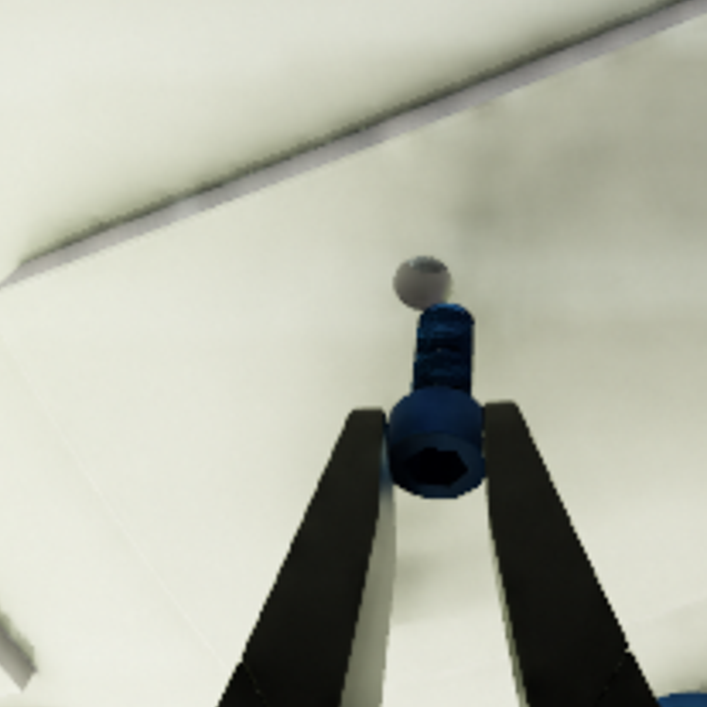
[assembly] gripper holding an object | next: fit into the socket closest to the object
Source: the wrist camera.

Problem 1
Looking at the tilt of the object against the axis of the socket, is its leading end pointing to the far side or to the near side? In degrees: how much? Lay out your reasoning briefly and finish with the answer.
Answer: If it were straight, the object would be seen about 27° from end-on
It's seen about 39° from end-on
Its back end leans 39 - 27 = 12° to the far side, so its leading end points to the near side
Final answer: 12° to the near side
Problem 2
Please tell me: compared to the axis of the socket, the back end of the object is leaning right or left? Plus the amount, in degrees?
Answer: 2° right
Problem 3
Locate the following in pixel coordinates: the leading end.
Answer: [446, 322]
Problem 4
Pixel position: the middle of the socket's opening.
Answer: [423, 284]
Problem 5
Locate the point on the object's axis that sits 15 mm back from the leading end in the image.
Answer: [441, 393]
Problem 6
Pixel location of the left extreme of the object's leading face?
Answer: [417, 318]
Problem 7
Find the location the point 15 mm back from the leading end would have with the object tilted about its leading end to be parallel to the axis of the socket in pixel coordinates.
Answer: [439, 374]
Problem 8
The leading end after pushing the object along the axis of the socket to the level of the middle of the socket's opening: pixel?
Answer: [449, 293]
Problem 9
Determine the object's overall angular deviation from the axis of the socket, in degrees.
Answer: 12
